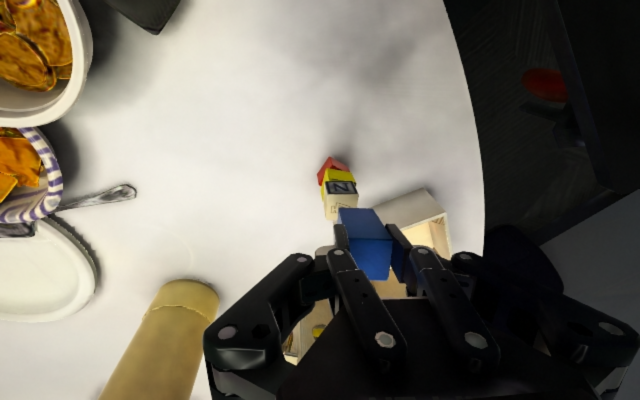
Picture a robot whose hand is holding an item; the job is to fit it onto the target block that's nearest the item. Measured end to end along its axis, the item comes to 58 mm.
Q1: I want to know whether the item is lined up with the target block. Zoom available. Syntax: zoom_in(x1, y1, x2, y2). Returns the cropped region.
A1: zoom_in(280, 170, 430, 320)
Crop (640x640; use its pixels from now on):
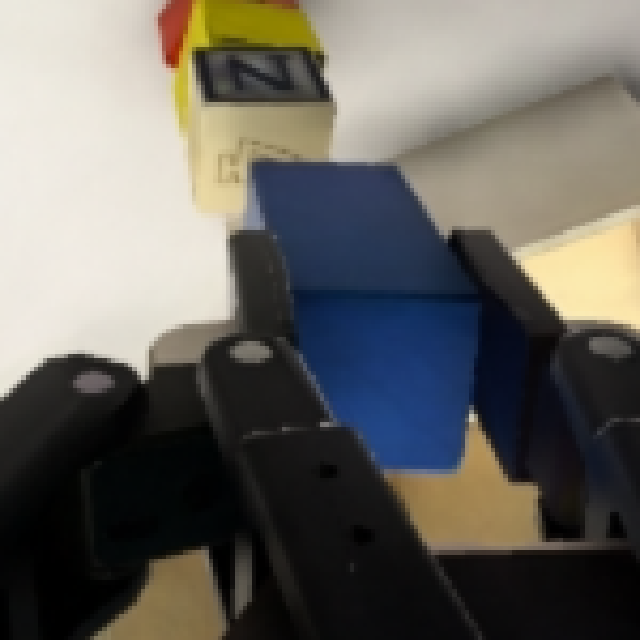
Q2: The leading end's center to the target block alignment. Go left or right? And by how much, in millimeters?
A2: 5.7 mm left
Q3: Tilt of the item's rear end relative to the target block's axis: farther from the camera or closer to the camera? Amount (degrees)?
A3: 13.9° closer
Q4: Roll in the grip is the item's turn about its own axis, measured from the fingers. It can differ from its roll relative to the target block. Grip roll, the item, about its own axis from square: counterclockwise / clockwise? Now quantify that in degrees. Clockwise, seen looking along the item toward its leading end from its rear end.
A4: 2.9° clockwise
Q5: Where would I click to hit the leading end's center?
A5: (317, 231)
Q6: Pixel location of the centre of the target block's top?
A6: (265, 161)
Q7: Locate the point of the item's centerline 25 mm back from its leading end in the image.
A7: (337, 286)
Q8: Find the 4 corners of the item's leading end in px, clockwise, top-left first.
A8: (247, 157), (399, 163), (384, 301), (237, 295)
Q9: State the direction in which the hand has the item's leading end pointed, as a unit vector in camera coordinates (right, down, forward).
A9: [-0.01, -0.29, 0.96]
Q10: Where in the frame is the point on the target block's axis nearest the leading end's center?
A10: (292, 248)
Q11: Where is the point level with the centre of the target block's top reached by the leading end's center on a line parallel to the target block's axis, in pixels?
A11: (287, 144)
